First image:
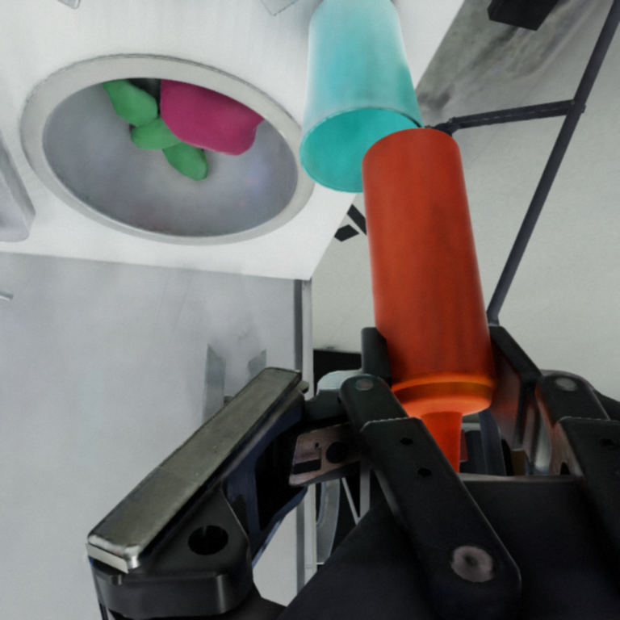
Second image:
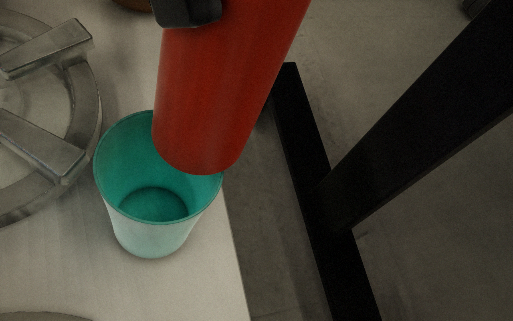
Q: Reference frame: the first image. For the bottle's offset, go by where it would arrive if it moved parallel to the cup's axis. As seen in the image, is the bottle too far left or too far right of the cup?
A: Too far right
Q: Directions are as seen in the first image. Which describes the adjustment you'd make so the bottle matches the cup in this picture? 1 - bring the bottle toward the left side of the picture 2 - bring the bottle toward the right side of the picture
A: 1
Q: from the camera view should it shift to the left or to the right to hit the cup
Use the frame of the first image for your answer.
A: to the left
